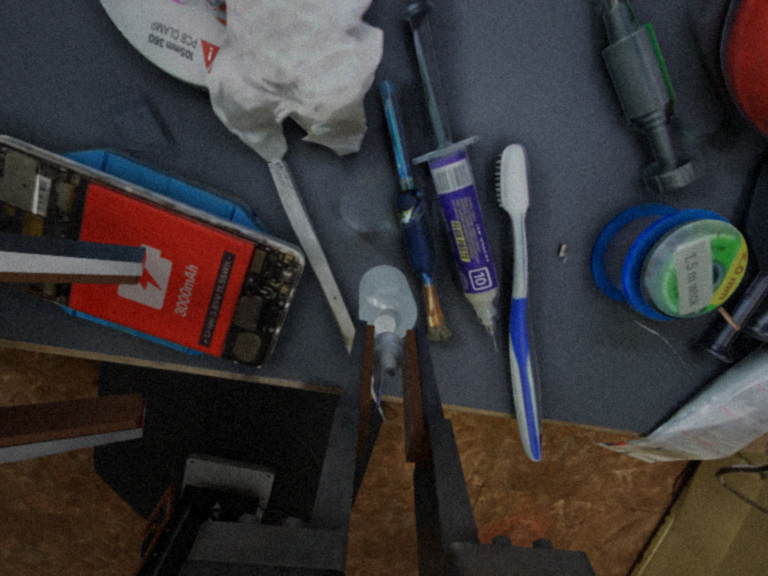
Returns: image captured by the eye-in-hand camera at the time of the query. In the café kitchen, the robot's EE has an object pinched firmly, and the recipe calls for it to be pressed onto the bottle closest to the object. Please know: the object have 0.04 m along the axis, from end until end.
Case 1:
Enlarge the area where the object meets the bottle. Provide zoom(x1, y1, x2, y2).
zoom(330, 300, 430, 400)
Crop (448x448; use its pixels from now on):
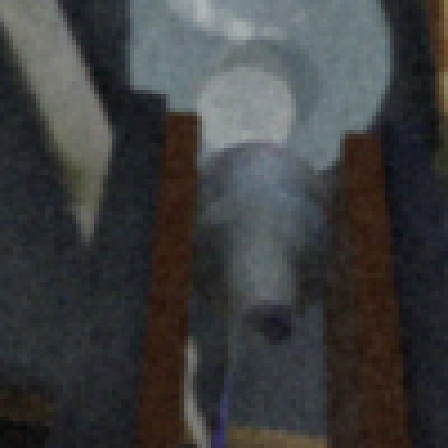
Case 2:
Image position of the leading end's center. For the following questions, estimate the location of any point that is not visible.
(255, 207)
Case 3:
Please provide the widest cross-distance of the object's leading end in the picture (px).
143 px
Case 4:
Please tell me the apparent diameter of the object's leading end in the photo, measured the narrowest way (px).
128 px
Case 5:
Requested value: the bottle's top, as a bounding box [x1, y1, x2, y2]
[194, 67, 294, 159]
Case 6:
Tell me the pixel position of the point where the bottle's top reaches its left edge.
(194, 119)
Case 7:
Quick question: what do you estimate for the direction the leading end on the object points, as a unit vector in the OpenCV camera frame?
[-0.03, -0.31, 0.95]
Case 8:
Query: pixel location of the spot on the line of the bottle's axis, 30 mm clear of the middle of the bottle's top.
(262, 271)
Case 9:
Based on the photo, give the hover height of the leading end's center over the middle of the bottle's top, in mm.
13.1 mm
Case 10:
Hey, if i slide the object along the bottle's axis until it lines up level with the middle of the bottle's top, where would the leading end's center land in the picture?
(248, 144)
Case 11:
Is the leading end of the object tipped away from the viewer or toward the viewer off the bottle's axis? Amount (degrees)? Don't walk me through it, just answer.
Away, 1°
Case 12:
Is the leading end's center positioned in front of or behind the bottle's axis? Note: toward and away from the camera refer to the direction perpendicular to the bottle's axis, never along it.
Behind
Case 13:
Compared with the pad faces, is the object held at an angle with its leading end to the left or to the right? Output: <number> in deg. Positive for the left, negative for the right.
1
